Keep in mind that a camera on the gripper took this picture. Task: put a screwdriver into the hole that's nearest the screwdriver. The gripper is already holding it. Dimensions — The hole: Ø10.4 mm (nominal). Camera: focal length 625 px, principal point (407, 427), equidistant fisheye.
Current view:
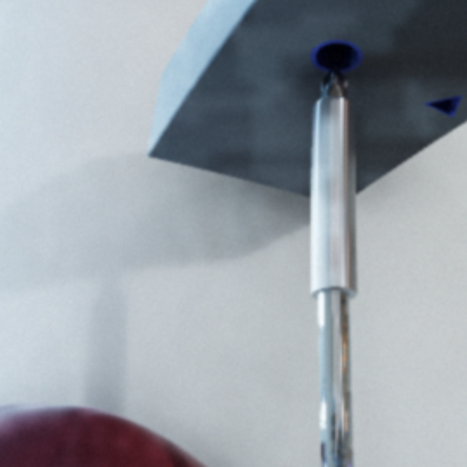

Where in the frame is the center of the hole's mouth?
(336, 57)

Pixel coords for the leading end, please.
(334, 67)

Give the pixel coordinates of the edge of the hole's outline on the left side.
(315, 56)

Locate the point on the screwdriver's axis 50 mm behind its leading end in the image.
(333, 250)

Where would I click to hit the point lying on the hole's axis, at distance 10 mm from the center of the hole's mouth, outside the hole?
(335, 87)

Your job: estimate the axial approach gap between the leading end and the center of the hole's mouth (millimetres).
1.5 mm

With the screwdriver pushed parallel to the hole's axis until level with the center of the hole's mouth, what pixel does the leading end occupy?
(334, 63)

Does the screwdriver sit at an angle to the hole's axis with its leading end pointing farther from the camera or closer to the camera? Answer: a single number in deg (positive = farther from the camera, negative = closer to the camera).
-1

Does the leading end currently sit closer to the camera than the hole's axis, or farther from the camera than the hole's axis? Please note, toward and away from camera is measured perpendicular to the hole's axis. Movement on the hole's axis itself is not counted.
farther

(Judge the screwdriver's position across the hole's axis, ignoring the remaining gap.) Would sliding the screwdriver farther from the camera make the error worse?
Yes

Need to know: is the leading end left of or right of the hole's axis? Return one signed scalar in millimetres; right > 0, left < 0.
-0.4

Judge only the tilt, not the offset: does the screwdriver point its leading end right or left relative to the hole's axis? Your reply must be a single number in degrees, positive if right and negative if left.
-1

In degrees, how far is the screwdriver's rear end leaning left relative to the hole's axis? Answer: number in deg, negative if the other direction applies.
-1

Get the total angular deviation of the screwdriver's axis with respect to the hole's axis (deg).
1°
